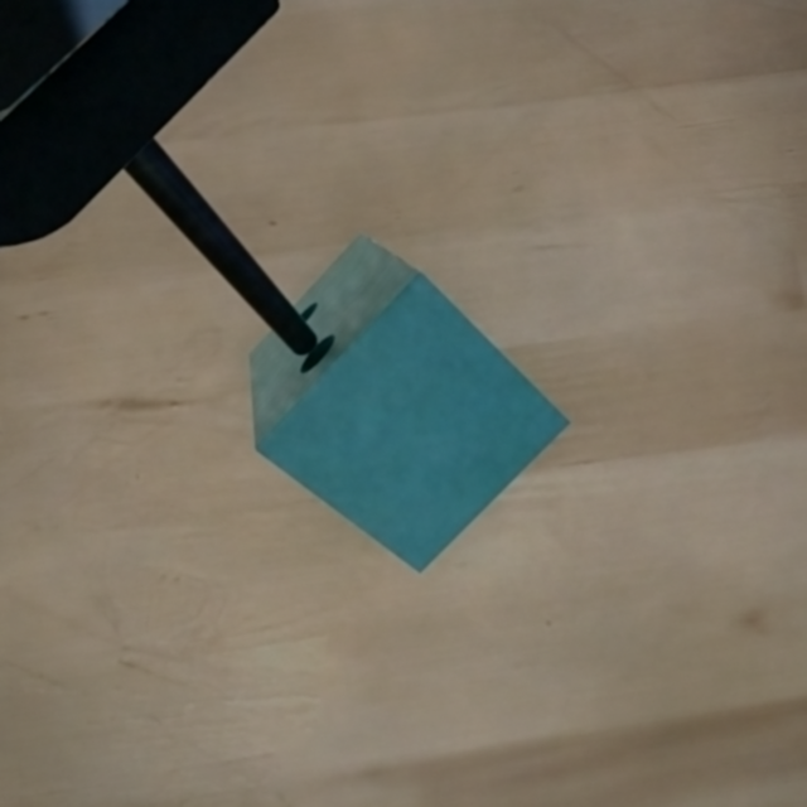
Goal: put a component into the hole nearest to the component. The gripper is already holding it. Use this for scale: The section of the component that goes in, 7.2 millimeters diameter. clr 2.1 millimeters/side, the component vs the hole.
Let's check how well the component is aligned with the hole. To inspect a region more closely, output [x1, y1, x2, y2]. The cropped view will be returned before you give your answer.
[180, 230, 390, 440]
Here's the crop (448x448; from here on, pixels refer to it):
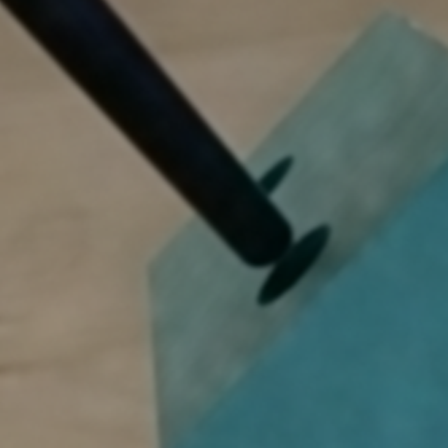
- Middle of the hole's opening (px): (293, 264)
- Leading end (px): (274, 251)
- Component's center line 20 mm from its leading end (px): (156, 117)
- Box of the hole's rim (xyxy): [256, 223, 331, 306]
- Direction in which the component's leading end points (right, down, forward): [0.46, 0.57, 0.68]
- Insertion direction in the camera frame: [0.69, 0.61, 0.40]
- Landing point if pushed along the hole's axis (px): (292, 267)

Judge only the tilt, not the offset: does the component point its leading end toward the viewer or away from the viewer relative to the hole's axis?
Away

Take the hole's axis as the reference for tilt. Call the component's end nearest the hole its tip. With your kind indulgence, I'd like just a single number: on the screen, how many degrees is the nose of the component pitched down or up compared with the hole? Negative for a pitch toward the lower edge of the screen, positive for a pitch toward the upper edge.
-7°

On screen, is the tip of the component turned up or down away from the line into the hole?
down

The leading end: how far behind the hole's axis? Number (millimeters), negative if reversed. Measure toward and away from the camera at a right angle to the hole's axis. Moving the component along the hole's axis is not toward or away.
-0.4
